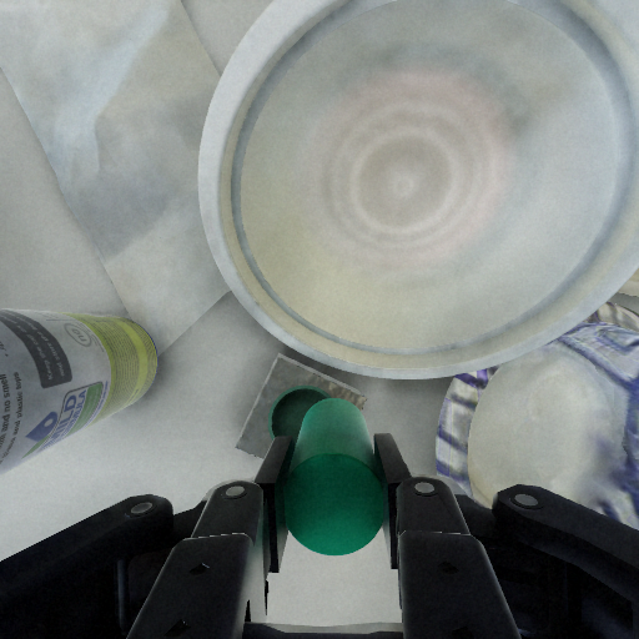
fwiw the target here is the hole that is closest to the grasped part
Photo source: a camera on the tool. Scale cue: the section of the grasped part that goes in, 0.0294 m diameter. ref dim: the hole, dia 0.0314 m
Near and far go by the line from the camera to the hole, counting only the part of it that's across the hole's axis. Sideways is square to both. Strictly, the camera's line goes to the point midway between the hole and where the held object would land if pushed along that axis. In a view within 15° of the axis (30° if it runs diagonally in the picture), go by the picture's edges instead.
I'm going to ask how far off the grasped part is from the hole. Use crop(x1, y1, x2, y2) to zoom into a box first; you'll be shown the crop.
crop(200, 310, 430, 540)
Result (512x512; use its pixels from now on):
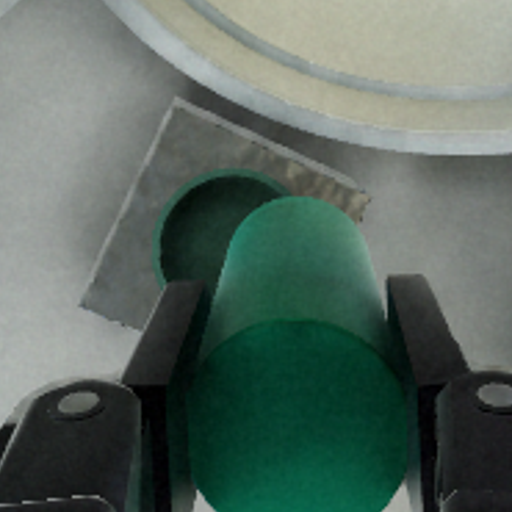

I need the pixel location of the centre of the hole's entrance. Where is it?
(231, 247)

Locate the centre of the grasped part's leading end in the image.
(298, 266)

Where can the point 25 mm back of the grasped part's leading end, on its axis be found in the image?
(297, 318)

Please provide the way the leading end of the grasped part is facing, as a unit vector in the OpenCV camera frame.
[0.05, -0.03, 1.00]

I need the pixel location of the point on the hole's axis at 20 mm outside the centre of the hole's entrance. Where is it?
(239, 277)

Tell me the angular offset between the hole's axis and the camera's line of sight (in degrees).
16

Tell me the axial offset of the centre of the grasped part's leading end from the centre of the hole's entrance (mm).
12

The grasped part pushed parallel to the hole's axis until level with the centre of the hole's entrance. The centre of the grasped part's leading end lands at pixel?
(289, 250)

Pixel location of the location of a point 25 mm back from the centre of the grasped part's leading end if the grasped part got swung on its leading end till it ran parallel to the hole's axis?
(322, 311)

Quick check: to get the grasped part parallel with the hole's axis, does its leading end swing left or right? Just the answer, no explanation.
left

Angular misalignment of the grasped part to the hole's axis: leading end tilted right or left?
right

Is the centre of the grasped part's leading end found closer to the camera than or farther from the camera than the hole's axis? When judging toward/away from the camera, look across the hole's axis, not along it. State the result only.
farther
